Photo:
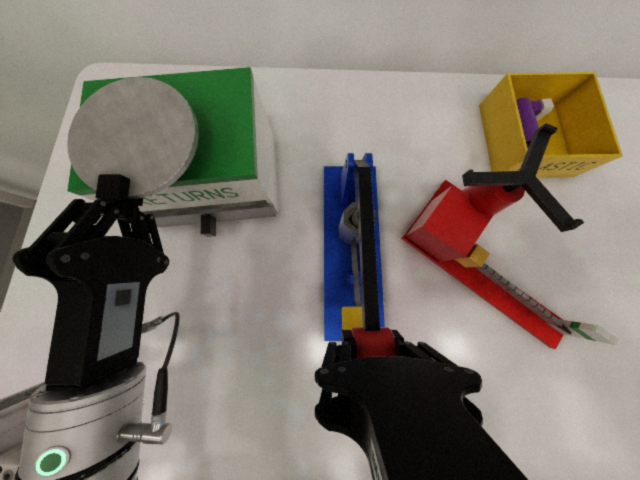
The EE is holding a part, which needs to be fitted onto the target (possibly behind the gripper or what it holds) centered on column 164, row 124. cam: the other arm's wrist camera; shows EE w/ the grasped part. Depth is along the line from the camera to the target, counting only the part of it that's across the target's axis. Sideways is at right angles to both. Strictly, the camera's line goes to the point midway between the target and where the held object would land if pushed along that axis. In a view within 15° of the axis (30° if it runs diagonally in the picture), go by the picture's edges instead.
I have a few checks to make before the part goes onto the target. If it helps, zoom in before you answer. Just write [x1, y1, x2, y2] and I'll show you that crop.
[0, 0, 350, 350]
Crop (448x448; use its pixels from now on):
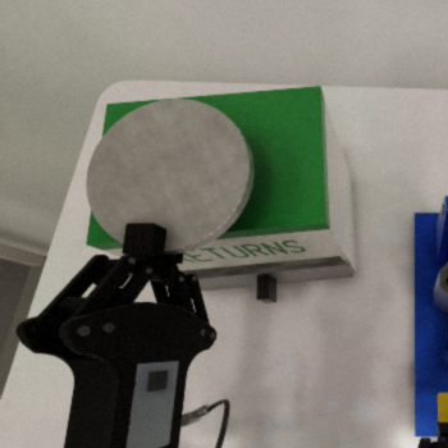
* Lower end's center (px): [175, 177]
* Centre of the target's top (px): [210, 159]
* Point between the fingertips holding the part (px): [158, 224]
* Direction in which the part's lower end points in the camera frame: [0.02, 0.13, 0.99]
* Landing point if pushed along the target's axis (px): [203, 199]
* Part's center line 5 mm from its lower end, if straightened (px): [168, 172]
